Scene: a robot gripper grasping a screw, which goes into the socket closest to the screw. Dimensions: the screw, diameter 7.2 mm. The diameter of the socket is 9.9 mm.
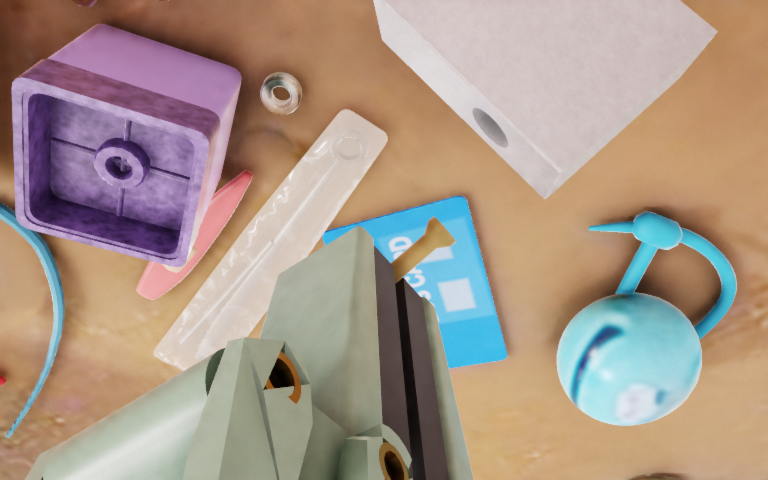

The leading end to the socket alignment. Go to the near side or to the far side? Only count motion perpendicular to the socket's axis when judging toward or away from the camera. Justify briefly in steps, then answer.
Leading end at (444, 229), socket at (490, 128)
Gap along the axis ≈ 18.0 mm
Pushed straight in, it lands at (507, 172)
Its miss has a component of 17.0 px to the far side
Scale that way ≈ 1.45 px/mm
Offset = 17.0 / 1.45 = 11.7 mm
So: Near side

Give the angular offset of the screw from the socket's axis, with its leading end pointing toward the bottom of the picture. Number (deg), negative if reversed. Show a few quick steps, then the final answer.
Leading end at (444, 229)
10 mm back along its center line: (408, 260)
If it were straight, that would be at (409, 260)
The difference has a component of 1.0 px toward the top of the picture
At about 4.74 px/mm, that's 1.0 / 4.74 = 0.2 mm
Its rear end leans asin(0.2 / 10) = 1° that way, so its leading end points toward the bottom of the picture
So: +1

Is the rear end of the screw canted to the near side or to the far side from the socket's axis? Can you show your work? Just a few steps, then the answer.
If it were straight, the screw would be seen about 82° from end-on
It's seen about 86° from end-on
Its rear end leans 86 - 82 = 4° to the far side, so its leading end points to the near side
So: Far side

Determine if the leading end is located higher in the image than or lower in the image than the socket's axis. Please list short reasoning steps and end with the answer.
Leading end at (444, 229), socket at (490, 128)
Gap along the axis ≈ 18.0 mm
Pushed straight in, it lands at (507, 172)
Its miss has a component of 44.7 px toward the bottom of the picture
Scale that way ≈ 4.94 px/mm
Offset = 44.7 / 4.94 = 9.0 mm
So: Lower

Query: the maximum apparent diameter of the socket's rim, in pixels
51 px

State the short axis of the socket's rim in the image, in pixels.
16 px

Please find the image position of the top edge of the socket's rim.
(472, 109)

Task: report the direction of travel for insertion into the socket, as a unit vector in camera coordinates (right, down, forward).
[0.74, -0.67, 0.04]

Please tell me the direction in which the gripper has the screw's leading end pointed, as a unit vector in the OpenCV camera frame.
[0.76, -0.65, -0.02]
